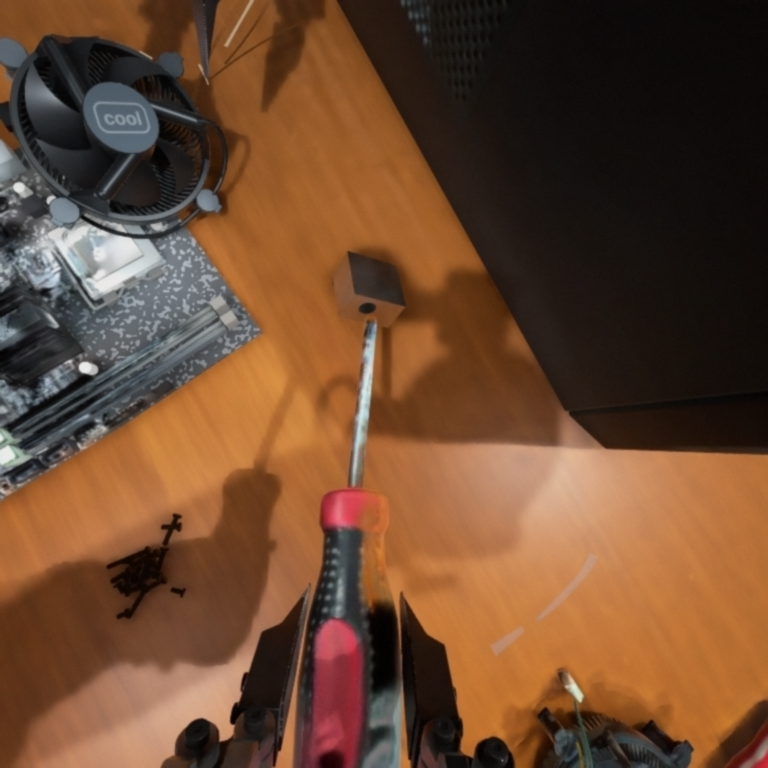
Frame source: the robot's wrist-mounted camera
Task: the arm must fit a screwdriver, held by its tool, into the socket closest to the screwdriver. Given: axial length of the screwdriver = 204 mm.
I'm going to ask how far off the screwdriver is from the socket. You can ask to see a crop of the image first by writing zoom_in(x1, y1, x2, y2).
zoom_in(310, 270, 420, 380)
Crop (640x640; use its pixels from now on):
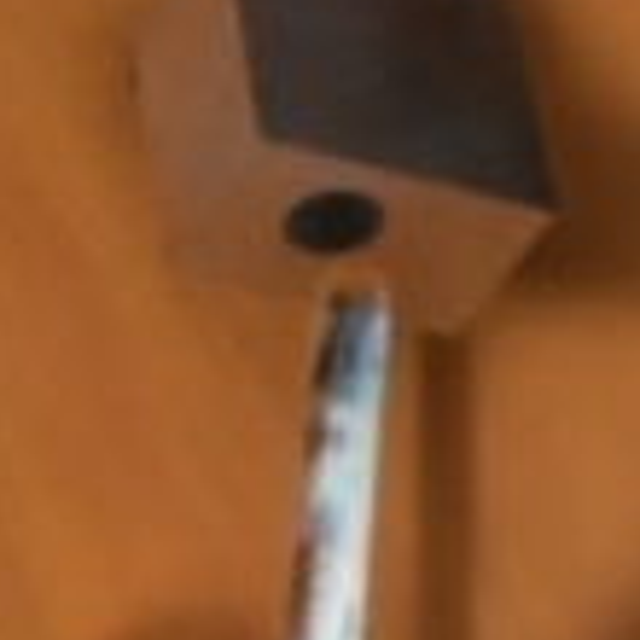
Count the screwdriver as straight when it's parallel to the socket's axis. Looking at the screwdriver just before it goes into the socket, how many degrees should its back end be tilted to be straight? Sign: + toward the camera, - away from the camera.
+2°
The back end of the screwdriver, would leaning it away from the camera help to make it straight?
No
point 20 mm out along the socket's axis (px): (362, 381)
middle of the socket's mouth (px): (333, 222)
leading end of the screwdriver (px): (354, 277)
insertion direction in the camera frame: [-0.16, -0.85, 0.49]
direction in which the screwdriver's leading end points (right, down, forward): [0.02, -0.89, 0.45]
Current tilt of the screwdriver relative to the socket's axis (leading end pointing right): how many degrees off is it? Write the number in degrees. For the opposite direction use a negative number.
10
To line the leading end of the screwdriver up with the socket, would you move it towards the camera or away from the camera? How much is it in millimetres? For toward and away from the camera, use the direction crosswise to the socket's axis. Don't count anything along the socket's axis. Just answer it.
away, 14 mm
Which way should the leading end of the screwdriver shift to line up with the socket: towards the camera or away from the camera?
away
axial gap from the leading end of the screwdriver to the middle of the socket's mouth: 18 mm
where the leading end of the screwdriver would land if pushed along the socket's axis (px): (327, 130)
